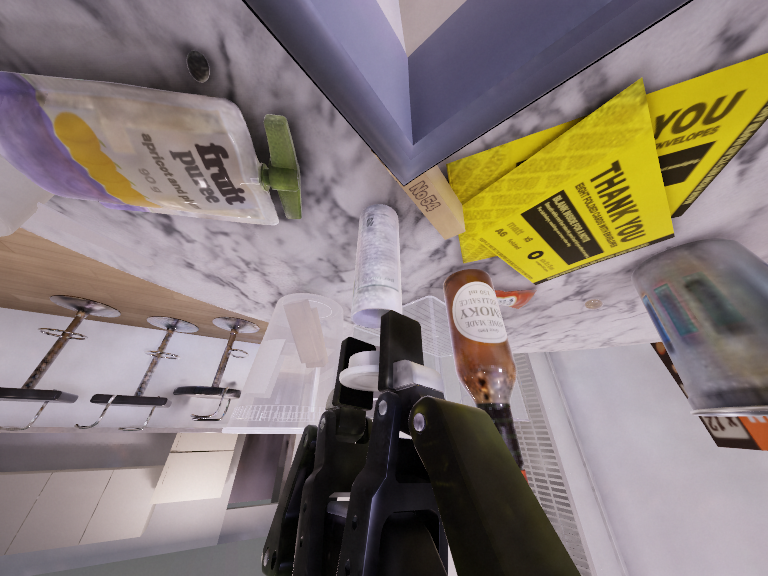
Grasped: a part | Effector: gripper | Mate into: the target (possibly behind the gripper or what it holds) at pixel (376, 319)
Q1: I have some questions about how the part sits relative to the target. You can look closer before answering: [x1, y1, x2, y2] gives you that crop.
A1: [330, 270, 450, 390]
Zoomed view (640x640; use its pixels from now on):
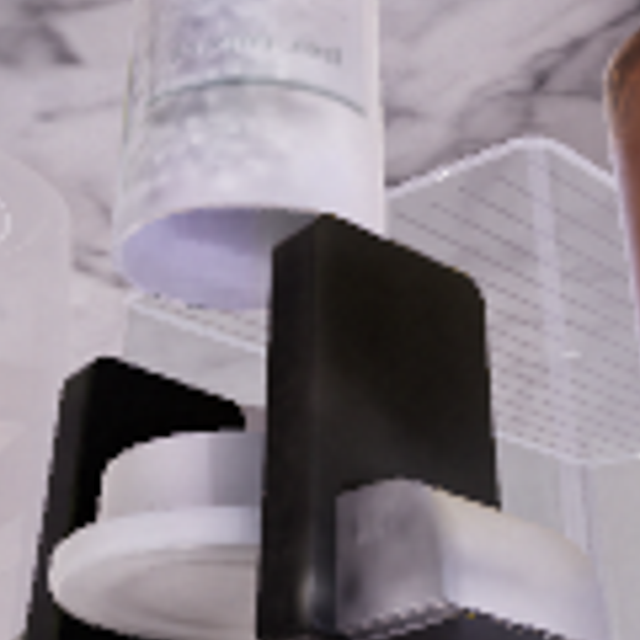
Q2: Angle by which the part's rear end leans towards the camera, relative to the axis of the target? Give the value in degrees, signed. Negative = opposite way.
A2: 6
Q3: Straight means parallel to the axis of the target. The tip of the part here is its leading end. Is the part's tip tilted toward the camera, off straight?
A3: No.
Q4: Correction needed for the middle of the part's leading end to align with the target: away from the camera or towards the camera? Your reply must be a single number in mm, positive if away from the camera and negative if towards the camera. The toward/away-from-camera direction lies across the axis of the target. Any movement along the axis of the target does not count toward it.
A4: 1
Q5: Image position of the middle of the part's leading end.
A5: (243, 485)
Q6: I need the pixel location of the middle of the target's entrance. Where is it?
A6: (248, 262)
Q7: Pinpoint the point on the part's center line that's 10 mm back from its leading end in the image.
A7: (240, 592)
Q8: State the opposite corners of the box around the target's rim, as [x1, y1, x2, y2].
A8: [119, 204, 378, 309]
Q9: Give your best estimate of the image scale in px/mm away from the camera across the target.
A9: 3.7
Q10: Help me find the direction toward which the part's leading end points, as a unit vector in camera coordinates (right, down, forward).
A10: [0.01, -0.80, 0.61]
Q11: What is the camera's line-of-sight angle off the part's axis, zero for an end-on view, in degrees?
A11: 70 deg
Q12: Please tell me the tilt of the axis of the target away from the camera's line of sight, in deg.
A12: 66 deg
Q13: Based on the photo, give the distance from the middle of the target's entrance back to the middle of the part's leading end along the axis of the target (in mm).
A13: 24 mm
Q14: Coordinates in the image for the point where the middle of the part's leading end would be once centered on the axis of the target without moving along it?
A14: (243, 487)
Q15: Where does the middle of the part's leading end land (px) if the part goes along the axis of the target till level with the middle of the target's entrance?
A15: (249, 259)
